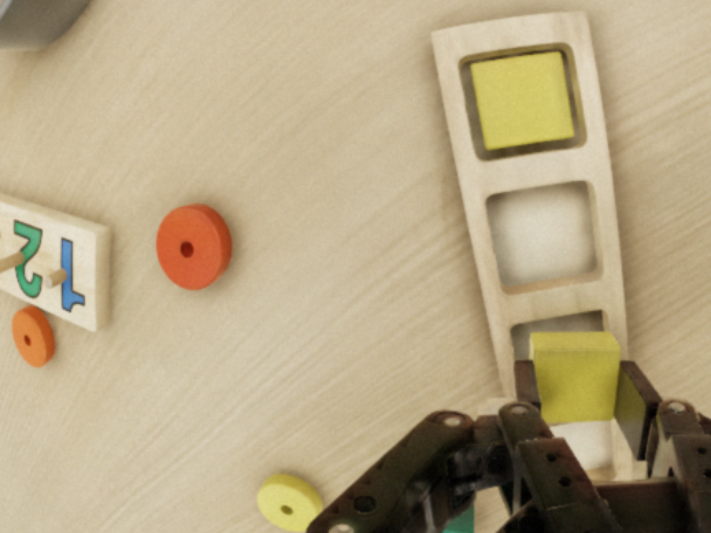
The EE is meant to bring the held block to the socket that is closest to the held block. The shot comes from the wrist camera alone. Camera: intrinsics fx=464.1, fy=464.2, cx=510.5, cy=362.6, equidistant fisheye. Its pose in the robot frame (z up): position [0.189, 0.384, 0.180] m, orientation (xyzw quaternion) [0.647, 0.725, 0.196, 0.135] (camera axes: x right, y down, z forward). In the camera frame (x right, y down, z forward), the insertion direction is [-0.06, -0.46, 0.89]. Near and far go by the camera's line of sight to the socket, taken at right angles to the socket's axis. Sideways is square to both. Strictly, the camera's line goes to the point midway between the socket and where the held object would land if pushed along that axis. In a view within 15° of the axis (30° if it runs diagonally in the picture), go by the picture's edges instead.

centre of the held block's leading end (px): x=568, y=368
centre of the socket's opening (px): x=564, y=361
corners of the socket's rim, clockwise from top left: x=507, y=325, x=607, y=308, x=614, y=393, x=523, y=409
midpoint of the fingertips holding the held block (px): x=572, y=383
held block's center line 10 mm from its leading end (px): x=573, y=379
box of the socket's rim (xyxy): [507, 308, 614, 409]
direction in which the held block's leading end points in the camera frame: [-0.05, -0.41, 0.91]
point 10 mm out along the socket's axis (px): x=568, y=372
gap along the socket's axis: 4.9 mm
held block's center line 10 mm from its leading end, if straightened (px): x=573, y=380
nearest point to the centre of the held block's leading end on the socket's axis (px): x=566, y=366
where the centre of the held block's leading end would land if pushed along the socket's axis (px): x=566, y=362
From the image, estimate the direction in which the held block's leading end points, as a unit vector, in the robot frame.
[0.06, 0.01, -1.00]
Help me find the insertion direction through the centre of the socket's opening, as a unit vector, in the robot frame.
[0.00, 0.00, -1.00]
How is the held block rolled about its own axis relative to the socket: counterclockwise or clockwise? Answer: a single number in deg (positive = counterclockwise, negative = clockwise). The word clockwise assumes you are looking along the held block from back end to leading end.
-10
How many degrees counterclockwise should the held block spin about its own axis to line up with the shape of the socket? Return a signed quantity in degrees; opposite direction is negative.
10
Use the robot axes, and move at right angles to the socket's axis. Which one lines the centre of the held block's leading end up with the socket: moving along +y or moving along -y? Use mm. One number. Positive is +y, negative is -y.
-1.2
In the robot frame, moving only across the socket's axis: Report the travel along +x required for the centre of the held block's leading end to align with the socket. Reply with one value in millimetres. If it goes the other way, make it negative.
-0.5
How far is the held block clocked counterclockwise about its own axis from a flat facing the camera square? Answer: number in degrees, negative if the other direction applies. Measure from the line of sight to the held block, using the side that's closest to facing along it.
-23
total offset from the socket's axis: 1.3 mm
